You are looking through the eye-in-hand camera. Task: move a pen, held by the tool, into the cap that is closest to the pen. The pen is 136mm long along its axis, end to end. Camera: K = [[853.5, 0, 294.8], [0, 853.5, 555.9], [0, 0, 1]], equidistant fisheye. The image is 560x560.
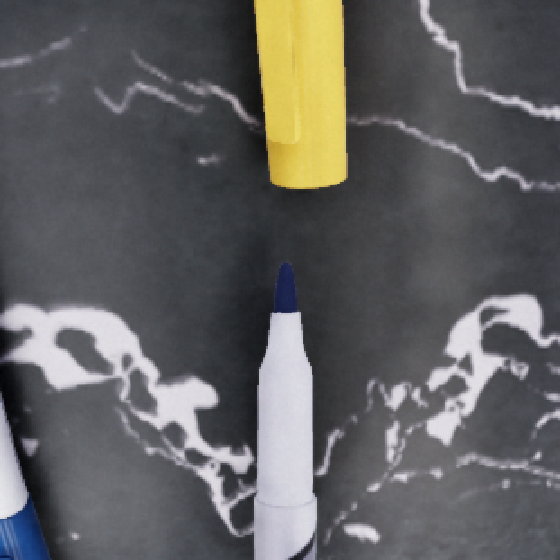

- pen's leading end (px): (285, 261)
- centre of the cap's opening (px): (308, 178)
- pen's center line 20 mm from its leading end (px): (285, 392)
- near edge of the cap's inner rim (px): (309, 187)
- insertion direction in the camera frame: [-0.06, -0.76, -0.65]
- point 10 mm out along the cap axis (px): (312, 242)
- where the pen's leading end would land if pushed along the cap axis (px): (280, 185)
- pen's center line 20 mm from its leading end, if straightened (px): (293, 379)
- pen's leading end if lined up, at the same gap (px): (312, 253)
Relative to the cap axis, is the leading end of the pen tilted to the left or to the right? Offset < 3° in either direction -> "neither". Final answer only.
right
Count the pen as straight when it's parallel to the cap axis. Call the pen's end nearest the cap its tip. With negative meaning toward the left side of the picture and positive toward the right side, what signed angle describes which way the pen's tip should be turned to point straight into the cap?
-3.7°
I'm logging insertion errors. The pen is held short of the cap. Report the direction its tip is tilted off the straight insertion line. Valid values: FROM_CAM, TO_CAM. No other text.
FROM_CAM
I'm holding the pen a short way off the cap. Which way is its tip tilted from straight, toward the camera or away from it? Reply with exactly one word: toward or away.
away
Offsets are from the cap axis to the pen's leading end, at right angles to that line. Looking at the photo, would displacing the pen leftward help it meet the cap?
No
